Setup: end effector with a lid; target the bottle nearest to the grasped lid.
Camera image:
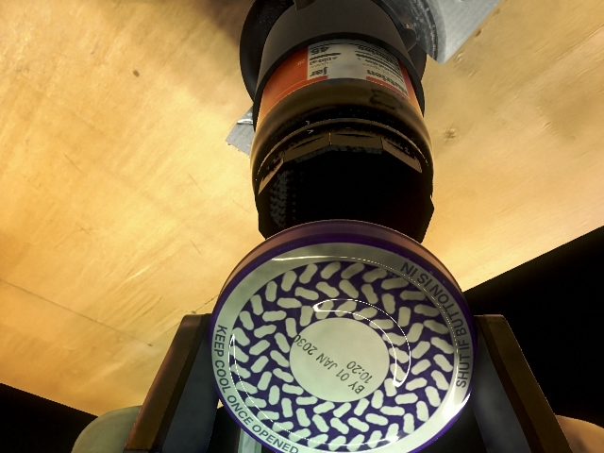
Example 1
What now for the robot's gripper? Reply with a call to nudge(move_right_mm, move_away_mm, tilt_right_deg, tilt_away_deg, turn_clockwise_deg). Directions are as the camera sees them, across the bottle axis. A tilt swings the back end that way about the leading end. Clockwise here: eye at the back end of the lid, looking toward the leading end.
nudge(2.8, -0.3, 1, 26, 0)
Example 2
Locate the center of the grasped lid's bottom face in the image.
(338, 341)
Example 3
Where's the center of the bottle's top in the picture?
(343, 220)
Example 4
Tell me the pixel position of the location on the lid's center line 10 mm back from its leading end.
(338, 365)
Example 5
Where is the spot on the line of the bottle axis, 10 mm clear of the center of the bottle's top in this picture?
(344, 240)
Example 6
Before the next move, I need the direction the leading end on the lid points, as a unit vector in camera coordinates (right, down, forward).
[0.08, -0.30, 0.95]
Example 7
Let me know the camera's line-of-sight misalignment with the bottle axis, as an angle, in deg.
42°
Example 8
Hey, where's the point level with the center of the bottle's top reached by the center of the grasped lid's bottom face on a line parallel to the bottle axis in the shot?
(335, 220)
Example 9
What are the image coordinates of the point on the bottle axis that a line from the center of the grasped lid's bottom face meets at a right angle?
(349, 341)
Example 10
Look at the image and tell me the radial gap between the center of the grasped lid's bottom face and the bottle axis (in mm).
3 mm
